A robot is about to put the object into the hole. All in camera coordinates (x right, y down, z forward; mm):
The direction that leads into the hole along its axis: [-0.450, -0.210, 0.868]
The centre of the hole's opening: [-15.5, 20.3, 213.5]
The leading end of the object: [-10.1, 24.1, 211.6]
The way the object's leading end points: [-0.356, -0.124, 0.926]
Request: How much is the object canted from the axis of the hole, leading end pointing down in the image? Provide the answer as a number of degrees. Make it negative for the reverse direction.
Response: 6
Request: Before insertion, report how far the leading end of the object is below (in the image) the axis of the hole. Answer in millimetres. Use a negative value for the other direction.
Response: 3.3
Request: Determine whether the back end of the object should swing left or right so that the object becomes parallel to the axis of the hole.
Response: right
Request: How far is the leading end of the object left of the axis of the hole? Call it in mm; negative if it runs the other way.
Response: -3.5
